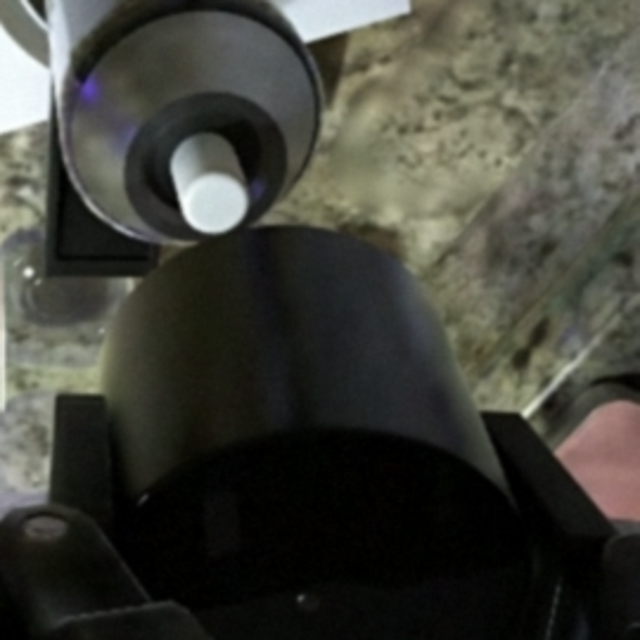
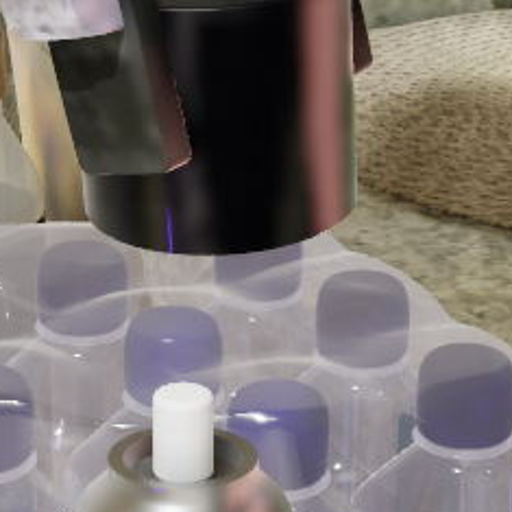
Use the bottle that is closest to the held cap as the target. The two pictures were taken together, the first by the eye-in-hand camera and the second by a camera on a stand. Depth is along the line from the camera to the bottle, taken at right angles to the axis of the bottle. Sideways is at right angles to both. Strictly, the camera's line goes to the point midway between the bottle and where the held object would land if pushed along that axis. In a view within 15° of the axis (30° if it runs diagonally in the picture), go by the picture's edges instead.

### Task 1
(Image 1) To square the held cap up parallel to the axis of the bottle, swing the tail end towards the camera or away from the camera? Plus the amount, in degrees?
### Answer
2° away

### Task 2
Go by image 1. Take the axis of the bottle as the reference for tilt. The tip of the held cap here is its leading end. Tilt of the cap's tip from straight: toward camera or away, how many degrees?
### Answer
Away, 2°

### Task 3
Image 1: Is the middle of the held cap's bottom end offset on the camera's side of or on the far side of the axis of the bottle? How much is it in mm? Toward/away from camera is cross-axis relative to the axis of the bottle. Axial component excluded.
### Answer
7.9 mm to the far side
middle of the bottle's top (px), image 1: [216, 205]
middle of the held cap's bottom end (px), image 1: [269, 377]
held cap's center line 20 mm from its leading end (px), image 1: [283, 461]
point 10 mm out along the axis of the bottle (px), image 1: [225, 233]
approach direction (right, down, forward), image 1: [-0.03, -0.60, 0.80]
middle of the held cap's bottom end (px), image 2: [221, 199]
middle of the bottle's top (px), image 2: [182, 392]
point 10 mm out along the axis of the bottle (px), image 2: [182, 345]
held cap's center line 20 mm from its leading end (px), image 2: [215, 99]
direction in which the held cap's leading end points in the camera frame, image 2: [0.02, 0.88, 0.48]
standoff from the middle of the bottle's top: 40.9 mm
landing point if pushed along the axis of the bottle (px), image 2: [221, 397]
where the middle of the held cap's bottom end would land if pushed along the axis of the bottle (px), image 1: [226, 243]
